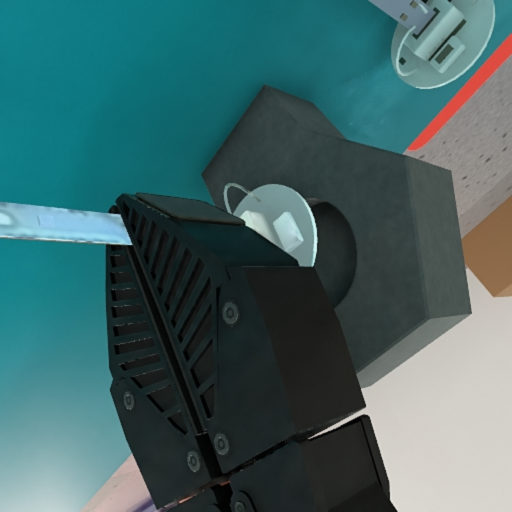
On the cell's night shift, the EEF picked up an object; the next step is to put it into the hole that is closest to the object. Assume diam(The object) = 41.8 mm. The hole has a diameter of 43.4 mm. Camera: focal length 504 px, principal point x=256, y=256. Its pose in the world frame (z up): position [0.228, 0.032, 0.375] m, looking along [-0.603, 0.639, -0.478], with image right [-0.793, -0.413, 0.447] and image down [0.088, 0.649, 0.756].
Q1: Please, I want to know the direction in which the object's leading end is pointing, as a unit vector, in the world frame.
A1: [-0.98, 0.21, 0.04]
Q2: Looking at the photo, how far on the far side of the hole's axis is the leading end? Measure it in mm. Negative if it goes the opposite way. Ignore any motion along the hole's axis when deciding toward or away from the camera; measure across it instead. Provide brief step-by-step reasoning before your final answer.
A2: Leading end at x=269, y=245, hole at x=306, y=257
Gap along the axis ≈ 17.0 mm
Pushed straight in, it lands at x=301, y=247
Its miss has a component of 5.5 px away from the camera
Scale that way ≈ 2.11 px/mm
Offset = 5.5 / 2.11 = 2.6 mm
Answer: 2.6
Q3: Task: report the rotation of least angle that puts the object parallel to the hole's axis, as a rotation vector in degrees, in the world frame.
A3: [0, -2, 2]
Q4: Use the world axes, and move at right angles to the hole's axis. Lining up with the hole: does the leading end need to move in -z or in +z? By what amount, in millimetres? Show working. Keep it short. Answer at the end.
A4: Move down in the image ≈ 3.7 mm, along [0.12, 0.68, 0.73]
Move away from the camera ≈ -2.6 mm, along [0.13, 0.71, -0.69]
z: 3.7 × 0.73 + -2.6 × -0.69 = 4.5 mm
Answer: +z, 4.5 mm
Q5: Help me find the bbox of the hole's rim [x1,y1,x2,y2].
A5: [263, 198, 356, 317]
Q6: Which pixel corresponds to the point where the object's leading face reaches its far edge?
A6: x=229, y=243
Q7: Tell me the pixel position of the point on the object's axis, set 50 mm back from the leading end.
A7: x=145, y=228
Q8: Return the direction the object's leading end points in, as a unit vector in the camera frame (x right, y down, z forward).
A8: [0.70, 0.08, 0.71]
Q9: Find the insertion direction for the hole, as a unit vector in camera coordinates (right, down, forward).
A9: [0.71, 0.03, 0.71]
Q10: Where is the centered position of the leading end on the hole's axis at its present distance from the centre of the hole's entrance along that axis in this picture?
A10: x=274, y=256
